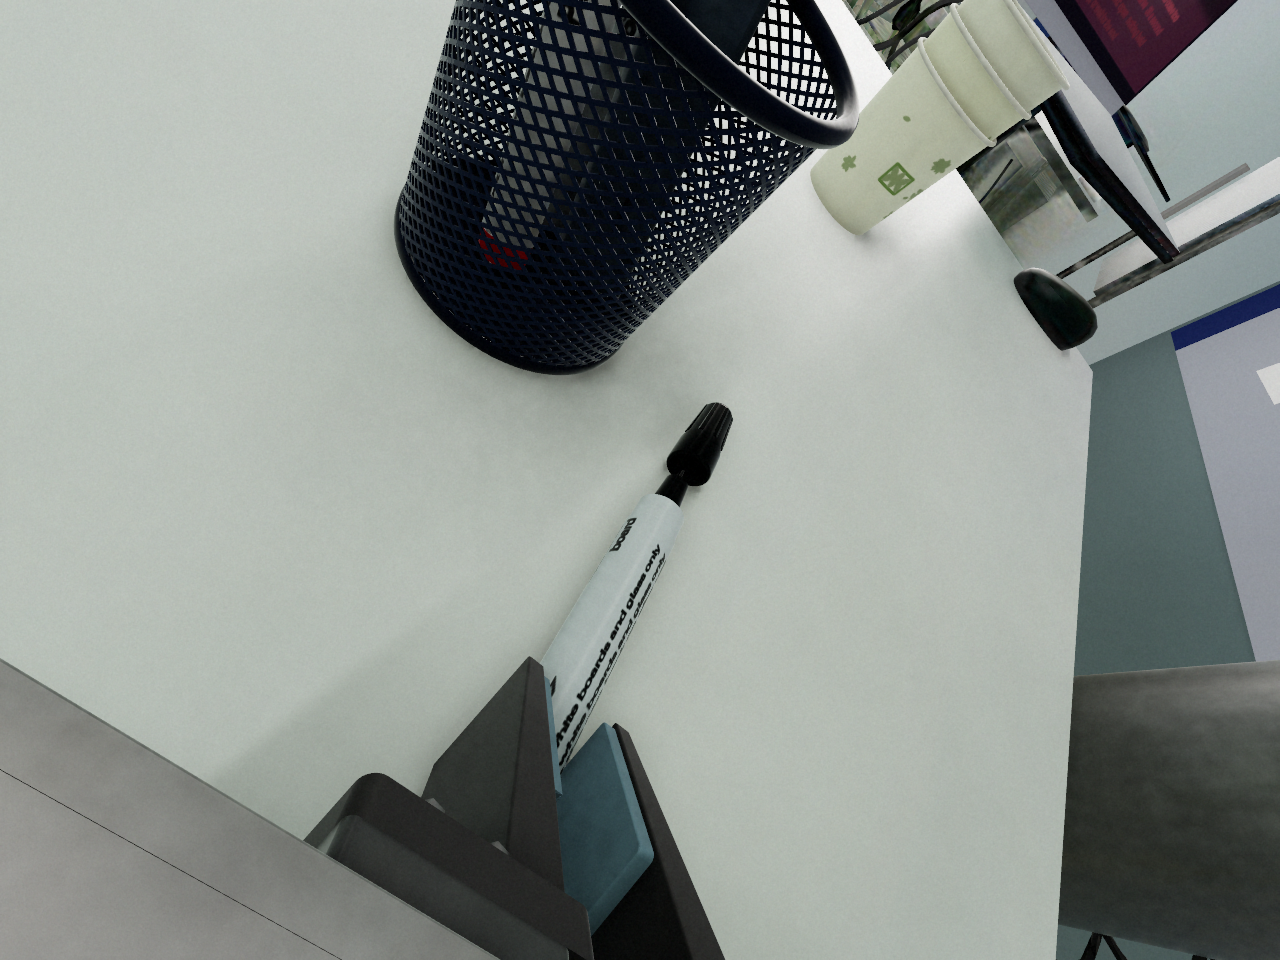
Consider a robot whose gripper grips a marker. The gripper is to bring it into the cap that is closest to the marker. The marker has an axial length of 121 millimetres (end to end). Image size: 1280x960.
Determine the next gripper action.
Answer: It's lined up and straight, so push it straight in.
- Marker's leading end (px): (682, 471)
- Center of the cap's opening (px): (687, 469)
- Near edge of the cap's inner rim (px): (694, 457)
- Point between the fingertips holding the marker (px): (534, 751)
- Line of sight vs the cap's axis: 47 deg
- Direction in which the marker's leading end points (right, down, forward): [0.40, -0.65, 0.65]
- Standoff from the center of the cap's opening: 0.9 mm
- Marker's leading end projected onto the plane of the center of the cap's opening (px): (683, 470)
